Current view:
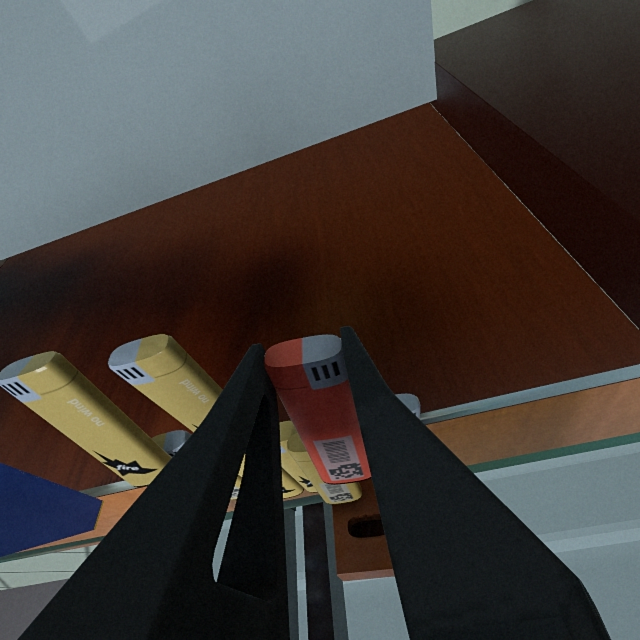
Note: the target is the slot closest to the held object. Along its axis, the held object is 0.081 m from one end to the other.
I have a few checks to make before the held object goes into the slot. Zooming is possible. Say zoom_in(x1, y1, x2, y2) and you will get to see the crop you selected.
zoom_in(210, 340, 480, 610)
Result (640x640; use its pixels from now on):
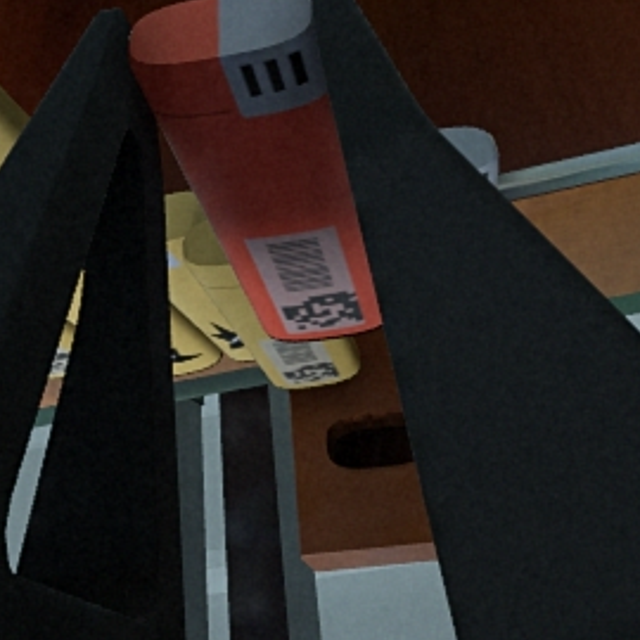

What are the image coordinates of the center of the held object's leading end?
[327, 310]

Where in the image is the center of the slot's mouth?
[376, 439]

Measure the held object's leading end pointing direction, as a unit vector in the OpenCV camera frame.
[0.22, 0.72, 0.66]

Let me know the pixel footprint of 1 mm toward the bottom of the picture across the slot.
4.4

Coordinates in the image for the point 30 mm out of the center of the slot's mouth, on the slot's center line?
[364, 407]

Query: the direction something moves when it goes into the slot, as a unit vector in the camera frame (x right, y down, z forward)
[0.19, 0.66, 0.73]

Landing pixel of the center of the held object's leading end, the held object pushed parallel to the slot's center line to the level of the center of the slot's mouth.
[371, 425]

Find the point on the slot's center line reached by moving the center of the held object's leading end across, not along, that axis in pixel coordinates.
[334, 329]

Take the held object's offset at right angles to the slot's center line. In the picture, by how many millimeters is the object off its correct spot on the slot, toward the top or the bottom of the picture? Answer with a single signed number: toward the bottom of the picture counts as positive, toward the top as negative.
-3.4 mm

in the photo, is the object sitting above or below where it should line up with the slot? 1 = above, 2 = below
1

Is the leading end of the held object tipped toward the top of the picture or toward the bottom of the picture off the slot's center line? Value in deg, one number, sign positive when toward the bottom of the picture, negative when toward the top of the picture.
5

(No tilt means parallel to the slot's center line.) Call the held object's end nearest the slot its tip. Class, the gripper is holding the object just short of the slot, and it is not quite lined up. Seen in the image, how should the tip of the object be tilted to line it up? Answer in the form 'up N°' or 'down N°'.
up 5°

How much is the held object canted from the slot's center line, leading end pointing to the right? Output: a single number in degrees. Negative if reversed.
2

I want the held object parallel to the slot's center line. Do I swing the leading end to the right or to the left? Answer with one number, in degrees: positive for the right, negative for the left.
-2

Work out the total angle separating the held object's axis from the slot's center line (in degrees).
5

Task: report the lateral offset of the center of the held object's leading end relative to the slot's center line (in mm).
3.6
